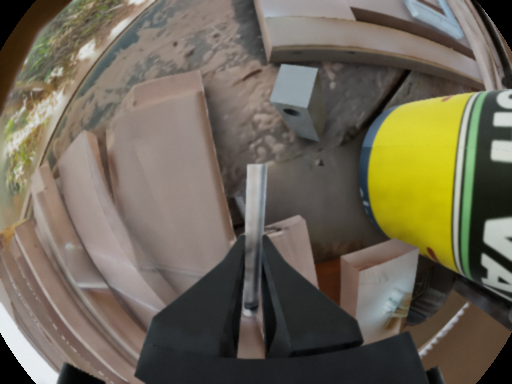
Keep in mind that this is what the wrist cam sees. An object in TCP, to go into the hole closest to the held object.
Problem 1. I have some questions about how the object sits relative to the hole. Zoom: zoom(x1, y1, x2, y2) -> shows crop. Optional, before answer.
zoom(150, 30, 370, 250)
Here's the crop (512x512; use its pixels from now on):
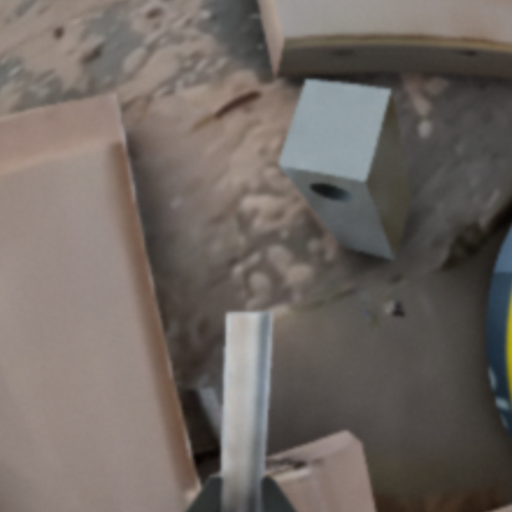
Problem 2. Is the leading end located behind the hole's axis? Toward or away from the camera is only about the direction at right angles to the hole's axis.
No
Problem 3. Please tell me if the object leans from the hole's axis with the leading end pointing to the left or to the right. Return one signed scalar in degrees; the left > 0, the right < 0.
15
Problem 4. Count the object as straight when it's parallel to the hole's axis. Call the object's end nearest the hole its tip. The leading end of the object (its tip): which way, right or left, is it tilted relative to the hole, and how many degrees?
Left, 15°
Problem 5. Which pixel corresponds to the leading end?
(250, 310)
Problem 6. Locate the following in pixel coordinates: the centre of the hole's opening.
(331, 192)
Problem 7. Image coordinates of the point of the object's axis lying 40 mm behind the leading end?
(243, 479)
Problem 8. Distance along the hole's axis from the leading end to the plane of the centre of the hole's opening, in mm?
36 mm
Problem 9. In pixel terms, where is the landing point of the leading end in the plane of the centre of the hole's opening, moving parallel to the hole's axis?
(295, 165)
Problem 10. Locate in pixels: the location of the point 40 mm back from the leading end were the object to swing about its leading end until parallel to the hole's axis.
(201, 471)
